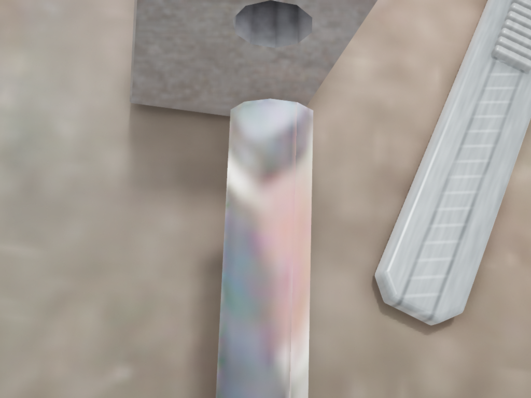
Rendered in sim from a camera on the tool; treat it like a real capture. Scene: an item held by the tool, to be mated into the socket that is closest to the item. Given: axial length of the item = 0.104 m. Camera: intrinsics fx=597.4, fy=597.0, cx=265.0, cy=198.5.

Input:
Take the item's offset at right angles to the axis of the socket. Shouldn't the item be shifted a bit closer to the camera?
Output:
No
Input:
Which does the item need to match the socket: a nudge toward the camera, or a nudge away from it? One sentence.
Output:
It needs a nudge away from the camera.
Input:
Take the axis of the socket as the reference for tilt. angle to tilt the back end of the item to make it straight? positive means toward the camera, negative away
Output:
+5°
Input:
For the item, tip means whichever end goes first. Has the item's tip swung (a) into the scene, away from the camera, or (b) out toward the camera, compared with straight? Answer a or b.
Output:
b
